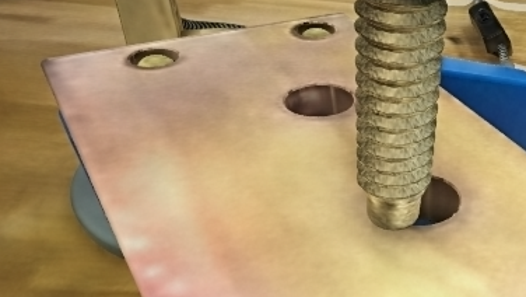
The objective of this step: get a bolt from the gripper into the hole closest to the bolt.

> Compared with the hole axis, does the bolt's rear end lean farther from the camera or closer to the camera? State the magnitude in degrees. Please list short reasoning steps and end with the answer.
Lower end at (392, 215)
30 mm back along its center line: (399, 45)
If it were straight, that would be at (382, 38)
The difference has a component of 5.6 px closer to the camera
At about 3.14 px/mm, that's 5.6 / 3.14 = 1.8 mm
Its rear end leans asin(1.8 / 30) = 3° that way, so its lower end points farther from the camera
Answer: 3 degrees closer
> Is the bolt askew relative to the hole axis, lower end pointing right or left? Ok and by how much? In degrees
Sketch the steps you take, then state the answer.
Lower end at (392, 215)
30 mm back along its center line: (399, 45)
If it were straight, that would be at (382, 38)
The difference has a component of 17.1 px right
At about 7.8 px/mm, that's 17.1 / 7.8 = 2.2 mm
Its rear end leans asin(2.2 / 30) = 4° that way, so its lower end points left
Answer: 4 degrees left
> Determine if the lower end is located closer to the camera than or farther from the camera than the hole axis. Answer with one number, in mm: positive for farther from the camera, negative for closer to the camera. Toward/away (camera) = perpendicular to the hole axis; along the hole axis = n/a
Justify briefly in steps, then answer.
Lower end at (392, 215), hole at (419, 198)
Gap along the axis ≈ 0.9 mm
Pushed straight in, it lands at (393, 219)
Its miss has a component of 19.8 px closer to the camera
Scale that way ≈ 3.64 px/mm
Offset = 19.8 / 3.64 = 5.4 mm
Answer: -5.4
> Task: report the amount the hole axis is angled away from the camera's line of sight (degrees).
53
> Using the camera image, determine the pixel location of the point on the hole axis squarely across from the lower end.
(419, 194)
